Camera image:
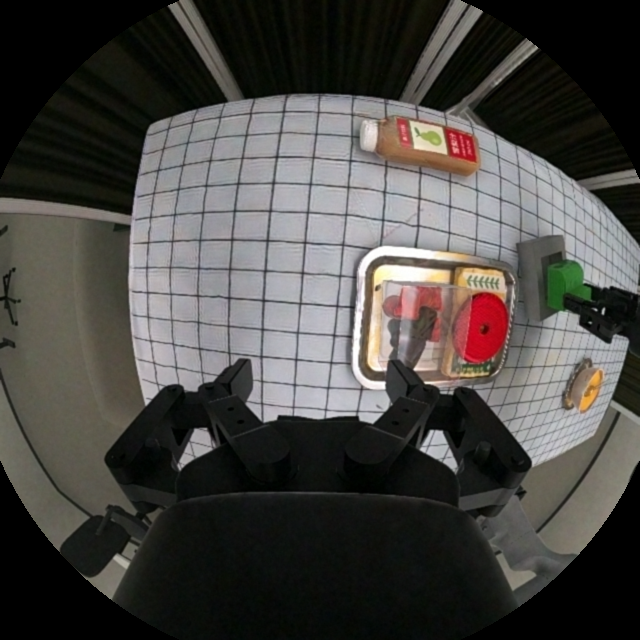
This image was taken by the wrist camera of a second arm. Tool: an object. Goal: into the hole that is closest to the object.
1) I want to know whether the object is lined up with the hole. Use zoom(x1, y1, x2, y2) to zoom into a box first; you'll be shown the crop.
zoom(520, 230, 620, 330)
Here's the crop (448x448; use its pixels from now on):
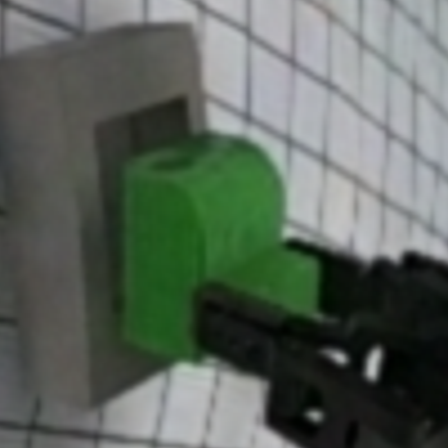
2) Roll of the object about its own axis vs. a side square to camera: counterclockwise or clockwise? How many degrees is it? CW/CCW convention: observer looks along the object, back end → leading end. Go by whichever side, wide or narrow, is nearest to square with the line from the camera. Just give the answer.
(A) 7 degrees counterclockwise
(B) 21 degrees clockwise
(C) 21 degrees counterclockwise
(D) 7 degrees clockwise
C
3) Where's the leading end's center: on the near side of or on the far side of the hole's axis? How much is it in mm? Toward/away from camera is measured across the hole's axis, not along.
Unclear from this view: somewhere between 1.0 mm to the near side and 13.0 mm to the far side. A closer look or another angle would help.
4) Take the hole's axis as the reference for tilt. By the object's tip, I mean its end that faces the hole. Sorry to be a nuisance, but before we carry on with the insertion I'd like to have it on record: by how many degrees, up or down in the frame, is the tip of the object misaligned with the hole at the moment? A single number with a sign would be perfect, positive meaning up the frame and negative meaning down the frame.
+7°
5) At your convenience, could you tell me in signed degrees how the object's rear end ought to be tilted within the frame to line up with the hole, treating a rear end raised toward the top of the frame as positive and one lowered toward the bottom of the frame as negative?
+7°
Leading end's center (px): (167, 232)
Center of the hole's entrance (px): (153, 201)
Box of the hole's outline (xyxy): [91, 93, 203, 315]
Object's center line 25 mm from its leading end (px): (220, 249)
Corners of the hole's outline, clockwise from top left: (91, 124), (186, 93), (203, 270), (111, 315)
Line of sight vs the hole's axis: 55 degrees
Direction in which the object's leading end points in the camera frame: [-0.05, -0.33, 0.94]
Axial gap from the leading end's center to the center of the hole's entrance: 6.5 mm
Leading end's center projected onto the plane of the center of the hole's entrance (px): (154, 230)
